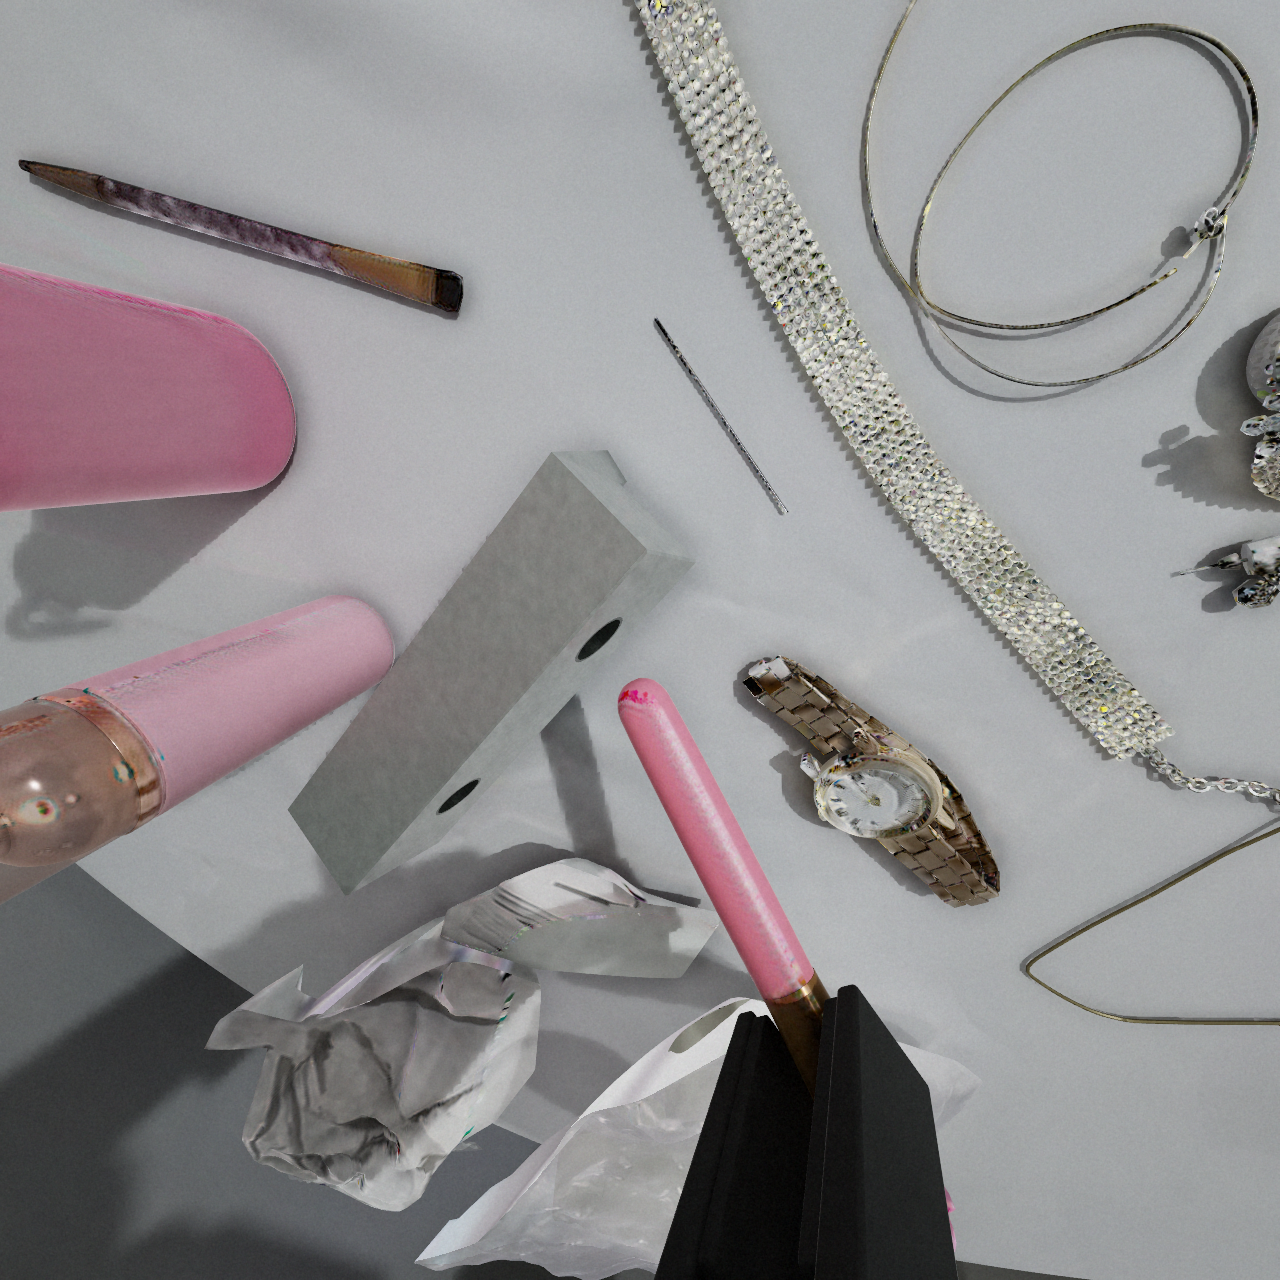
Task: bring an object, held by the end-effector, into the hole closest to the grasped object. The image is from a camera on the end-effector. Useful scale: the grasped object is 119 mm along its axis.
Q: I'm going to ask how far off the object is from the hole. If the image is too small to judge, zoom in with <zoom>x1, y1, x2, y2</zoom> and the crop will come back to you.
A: <zoom>460, 540, 830, 910</zoom>
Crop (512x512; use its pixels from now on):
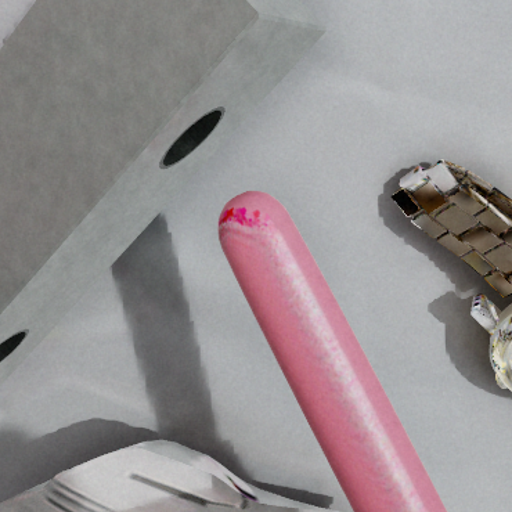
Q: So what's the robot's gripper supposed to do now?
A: Swing the object's tail end 14° right, pivoting on its leading end. Shift the object 1.0 mm right and 1.7 mm to the far side. Then push it straight in.
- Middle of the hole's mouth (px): x=192, y=138
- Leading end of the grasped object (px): x=236, y=195
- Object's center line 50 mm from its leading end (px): x=387, y=478
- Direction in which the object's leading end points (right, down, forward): [-0.47, -0.85, 0.24]
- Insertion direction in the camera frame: [-0.66, -0.72, 0.21]
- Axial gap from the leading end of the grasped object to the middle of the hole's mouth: 13.1 mm
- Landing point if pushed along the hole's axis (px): x=186, y=140
